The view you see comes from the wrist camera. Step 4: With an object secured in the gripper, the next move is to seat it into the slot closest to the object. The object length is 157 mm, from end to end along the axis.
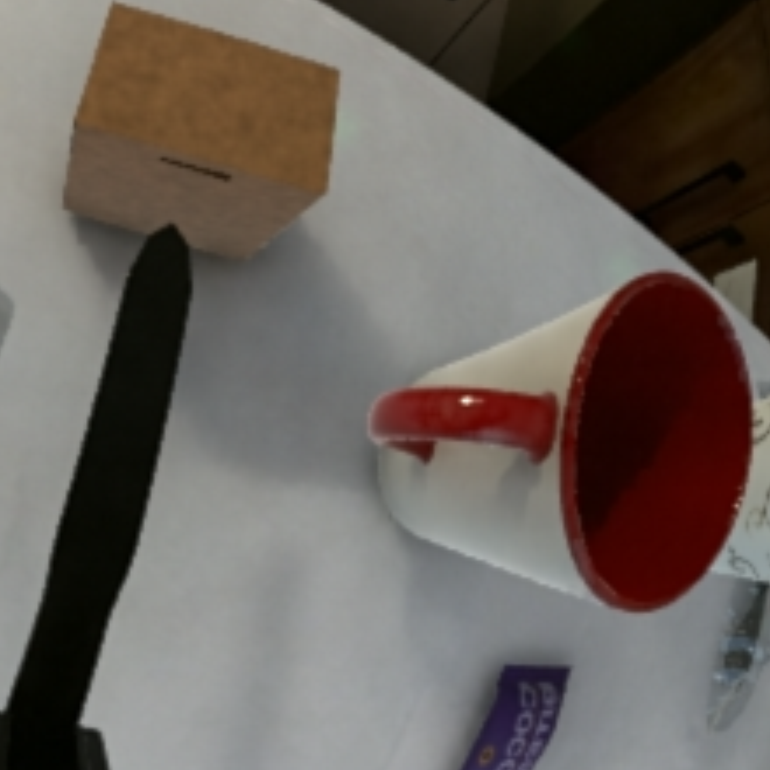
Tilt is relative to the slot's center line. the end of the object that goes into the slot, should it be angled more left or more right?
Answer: right
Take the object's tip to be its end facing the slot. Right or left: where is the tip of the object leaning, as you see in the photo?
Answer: left
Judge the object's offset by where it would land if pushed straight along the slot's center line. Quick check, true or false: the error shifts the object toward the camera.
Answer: True
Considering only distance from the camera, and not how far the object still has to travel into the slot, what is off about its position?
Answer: It is too close to the camera
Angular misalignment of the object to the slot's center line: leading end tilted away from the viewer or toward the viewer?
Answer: away
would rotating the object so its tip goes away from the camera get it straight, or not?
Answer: no
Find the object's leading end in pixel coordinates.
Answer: (172, 223)
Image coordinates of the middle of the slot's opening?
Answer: (194, 169)
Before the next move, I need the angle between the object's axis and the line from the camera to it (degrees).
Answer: 63
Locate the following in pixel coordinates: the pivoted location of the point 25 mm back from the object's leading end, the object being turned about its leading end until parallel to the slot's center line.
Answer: (147, 322)
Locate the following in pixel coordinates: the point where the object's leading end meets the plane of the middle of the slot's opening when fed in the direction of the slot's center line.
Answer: (188, 156)
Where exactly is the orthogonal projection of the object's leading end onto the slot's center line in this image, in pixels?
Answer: (179, 233)
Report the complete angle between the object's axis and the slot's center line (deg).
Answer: 8
